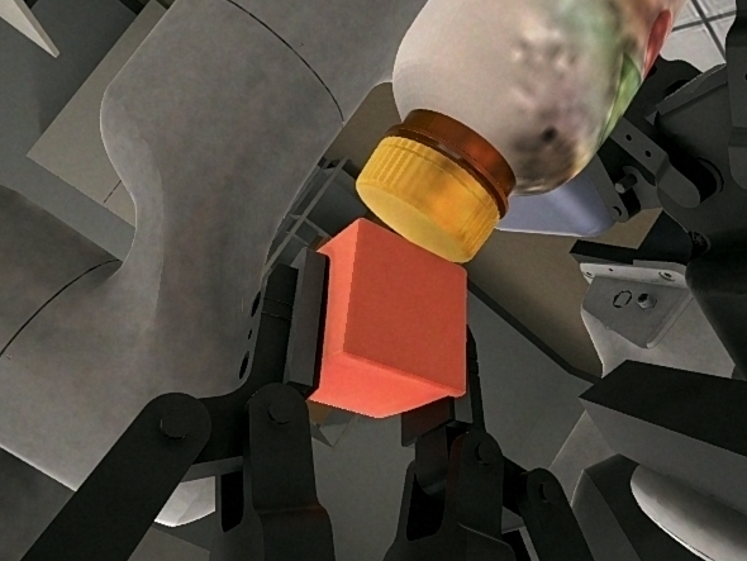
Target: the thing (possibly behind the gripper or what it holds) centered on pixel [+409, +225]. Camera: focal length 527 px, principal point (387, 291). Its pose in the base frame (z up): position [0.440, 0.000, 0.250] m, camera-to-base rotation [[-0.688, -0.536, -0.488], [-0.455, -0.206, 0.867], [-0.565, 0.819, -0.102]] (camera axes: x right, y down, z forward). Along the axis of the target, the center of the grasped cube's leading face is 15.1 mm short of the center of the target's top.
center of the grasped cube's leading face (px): (376, 268)
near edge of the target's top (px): (419, 211)
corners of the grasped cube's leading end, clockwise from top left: (289, 269), (360, 213), (469, 268), (388, 309)
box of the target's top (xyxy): [354, 183, 467, 265]
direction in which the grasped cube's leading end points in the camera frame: [0.08, -0.88, 0.47]
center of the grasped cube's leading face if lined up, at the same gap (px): (378, 270)
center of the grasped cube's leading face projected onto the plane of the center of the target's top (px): (407, 224)
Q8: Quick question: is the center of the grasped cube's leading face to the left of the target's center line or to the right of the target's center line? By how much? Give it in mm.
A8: left, 1 mm
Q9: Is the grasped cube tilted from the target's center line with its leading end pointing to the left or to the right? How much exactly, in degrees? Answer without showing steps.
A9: left, 25°
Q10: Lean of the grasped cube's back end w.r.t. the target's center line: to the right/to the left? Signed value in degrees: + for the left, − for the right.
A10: -25
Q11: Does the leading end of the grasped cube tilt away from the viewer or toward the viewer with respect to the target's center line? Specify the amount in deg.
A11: away, 27°
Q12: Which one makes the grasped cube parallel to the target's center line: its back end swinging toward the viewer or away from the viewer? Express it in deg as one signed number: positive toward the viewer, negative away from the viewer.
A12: -27
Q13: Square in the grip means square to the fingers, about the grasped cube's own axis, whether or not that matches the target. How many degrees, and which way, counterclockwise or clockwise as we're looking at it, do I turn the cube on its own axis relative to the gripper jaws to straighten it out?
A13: 8 degrees counterclockwise
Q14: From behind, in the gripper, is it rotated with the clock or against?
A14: with
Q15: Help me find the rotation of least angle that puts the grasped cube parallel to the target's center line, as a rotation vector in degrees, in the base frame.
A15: [-34, 11, 0]
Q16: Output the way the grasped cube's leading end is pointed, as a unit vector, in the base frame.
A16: [0.19, 0.55, -0.81]
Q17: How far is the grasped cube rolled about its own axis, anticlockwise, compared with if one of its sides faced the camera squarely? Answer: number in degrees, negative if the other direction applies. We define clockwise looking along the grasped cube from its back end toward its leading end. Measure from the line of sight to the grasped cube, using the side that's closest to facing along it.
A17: -33
